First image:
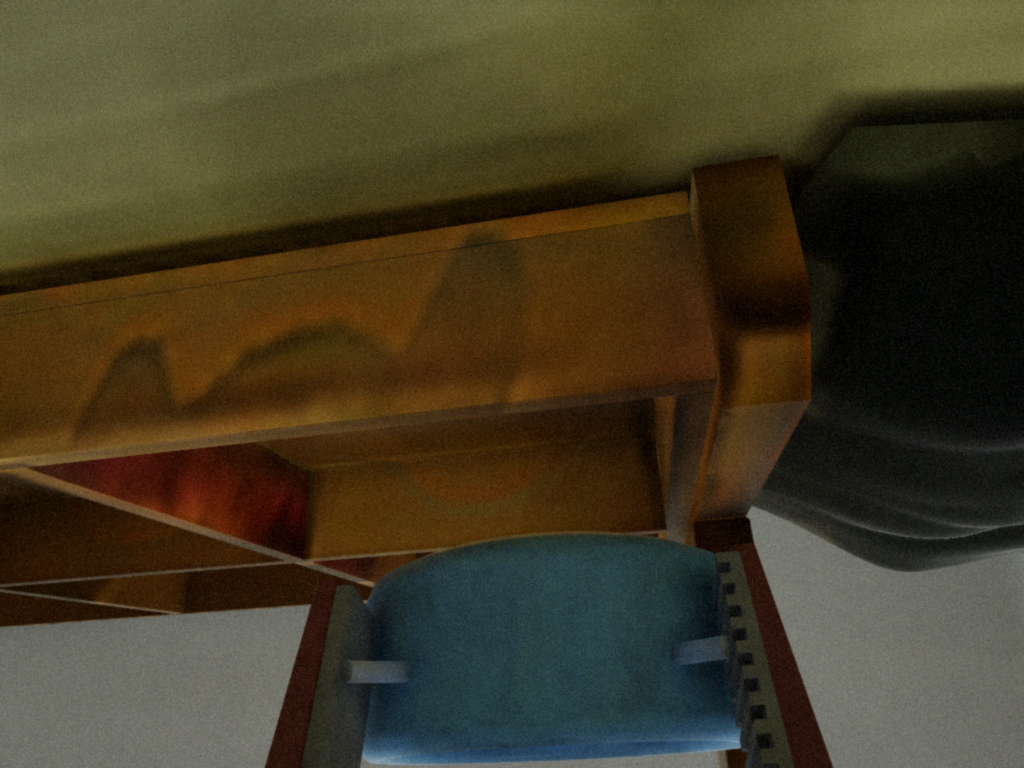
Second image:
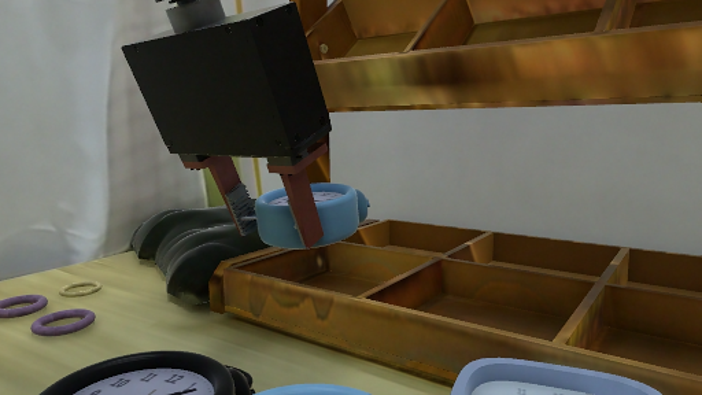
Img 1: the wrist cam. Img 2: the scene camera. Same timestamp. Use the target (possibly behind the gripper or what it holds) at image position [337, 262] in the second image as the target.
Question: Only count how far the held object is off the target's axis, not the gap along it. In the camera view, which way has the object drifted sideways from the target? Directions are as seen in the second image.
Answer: To the left
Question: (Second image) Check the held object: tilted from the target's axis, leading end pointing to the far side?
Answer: yes
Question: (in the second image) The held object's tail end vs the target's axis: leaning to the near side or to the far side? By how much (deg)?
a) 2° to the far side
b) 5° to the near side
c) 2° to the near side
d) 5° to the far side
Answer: b
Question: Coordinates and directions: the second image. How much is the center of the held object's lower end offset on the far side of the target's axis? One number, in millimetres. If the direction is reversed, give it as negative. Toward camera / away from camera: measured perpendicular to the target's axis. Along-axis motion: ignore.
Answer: 20.9
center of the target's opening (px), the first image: (424, 506)
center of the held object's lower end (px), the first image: (551, 578)
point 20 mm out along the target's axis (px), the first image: (424, 587)
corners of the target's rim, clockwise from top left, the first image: (20, 467), (678, 394), (668, 529), (303, 559)
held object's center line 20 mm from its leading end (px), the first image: (557, 667)
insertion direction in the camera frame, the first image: [-0.05, -0.92, 0.38]
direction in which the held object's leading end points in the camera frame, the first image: [-0.04, -0.87, 0.49]
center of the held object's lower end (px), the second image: (310, 235)
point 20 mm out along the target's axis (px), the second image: (337, 239)
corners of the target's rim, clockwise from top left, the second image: (233, 268), (324, 240), (435, 257), (356, 296)
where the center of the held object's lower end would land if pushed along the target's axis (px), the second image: (310, 257)
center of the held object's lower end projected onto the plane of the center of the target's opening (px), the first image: (545, 497)
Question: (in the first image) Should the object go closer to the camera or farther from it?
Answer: Farther
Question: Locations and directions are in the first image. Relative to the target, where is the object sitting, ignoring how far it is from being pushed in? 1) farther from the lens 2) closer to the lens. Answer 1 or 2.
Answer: 2
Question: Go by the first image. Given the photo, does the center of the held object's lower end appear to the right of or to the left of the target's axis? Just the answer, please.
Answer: right
